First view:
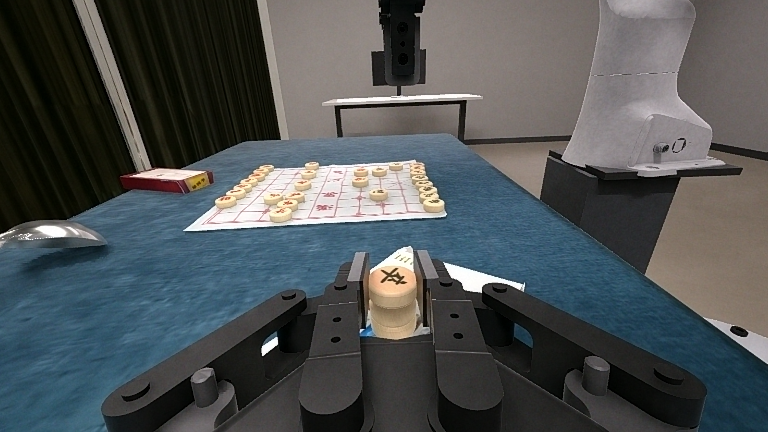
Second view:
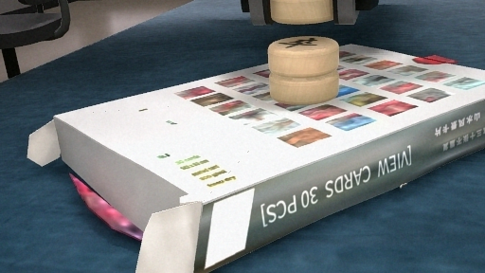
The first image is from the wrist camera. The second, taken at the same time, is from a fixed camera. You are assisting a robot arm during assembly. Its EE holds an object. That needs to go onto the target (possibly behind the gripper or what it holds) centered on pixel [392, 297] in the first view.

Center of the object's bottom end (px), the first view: (392,293)
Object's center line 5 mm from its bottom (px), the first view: (392,285)
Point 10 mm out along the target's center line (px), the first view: (392,282)
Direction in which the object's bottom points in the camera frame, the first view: [0.04, 0.92, 0.40]
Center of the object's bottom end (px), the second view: (305,18)
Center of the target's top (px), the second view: (302,42)
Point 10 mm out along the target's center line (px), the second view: (302,14)
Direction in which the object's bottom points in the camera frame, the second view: [0.07, 0.92, 0.38]
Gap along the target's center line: 8 mm
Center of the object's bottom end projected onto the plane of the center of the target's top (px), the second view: (306,39)
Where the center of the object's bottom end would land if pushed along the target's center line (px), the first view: (393,305)

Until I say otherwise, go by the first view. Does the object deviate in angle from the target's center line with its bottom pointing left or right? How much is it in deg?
0.0 degrees

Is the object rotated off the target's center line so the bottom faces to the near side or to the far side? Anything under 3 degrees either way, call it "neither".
neither

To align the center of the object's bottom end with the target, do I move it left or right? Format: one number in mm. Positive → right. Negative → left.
0

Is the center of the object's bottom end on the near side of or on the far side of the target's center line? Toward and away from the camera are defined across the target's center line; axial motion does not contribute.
Near side
